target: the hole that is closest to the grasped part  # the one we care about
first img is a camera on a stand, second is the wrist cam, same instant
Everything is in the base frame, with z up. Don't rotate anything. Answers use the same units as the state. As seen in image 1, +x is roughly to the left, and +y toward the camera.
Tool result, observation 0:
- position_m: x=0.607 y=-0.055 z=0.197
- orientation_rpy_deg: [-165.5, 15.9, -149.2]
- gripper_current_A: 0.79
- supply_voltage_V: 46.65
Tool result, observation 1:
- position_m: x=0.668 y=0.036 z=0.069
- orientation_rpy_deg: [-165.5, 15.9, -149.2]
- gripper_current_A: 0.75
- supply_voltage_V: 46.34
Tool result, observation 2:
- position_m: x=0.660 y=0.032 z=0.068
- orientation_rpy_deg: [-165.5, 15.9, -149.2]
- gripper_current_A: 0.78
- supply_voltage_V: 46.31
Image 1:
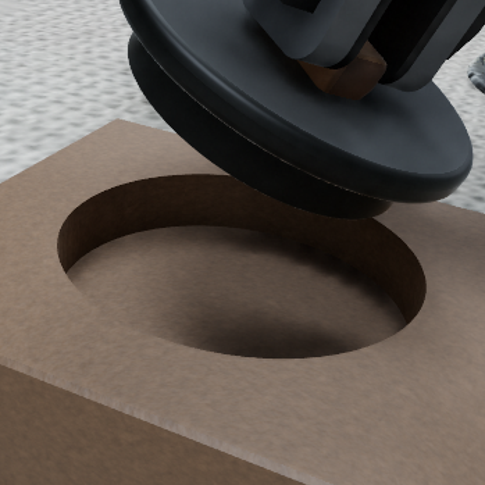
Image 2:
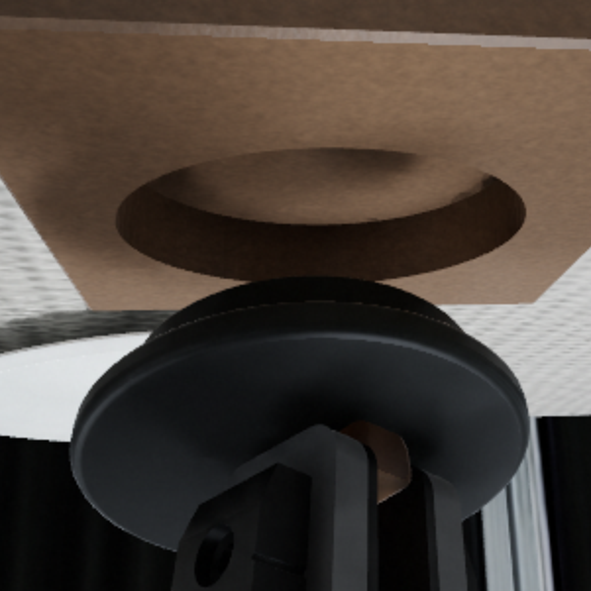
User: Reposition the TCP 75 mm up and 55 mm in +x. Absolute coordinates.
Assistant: x=0.715 y=0.032 z=0.143
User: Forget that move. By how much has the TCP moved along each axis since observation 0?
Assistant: x=0.053 y=0.087 z=-0.129
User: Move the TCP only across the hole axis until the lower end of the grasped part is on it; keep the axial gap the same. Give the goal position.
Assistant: x=0.661 y=0.035 z=0.068
